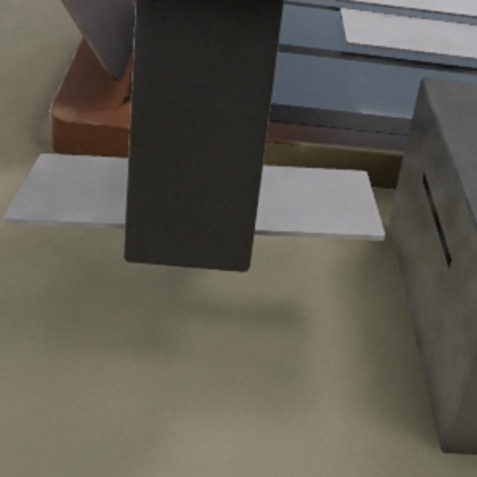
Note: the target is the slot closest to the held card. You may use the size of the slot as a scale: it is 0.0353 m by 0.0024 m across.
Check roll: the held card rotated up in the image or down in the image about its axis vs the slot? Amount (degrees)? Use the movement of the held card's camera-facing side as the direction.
up, 8°
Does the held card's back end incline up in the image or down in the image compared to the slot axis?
down
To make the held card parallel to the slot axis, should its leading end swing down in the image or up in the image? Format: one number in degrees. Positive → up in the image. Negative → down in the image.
-2
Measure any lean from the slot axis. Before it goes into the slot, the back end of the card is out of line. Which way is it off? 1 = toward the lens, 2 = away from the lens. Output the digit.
2
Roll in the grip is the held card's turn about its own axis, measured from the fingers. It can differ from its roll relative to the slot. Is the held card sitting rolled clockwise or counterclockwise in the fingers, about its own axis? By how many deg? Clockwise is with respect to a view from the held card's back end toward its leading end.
0°
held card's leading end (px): (375, 203)
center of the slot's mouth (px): (435, 216)
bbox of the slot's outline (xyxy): [422, 171, 451, 269]
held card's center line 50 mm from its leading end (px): (142, 191)
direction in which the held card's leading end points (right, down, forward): [0.99, 0.05, 0.12]
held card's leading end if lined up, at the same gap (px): (374, 211)
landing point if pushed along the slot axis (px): (436, 208)
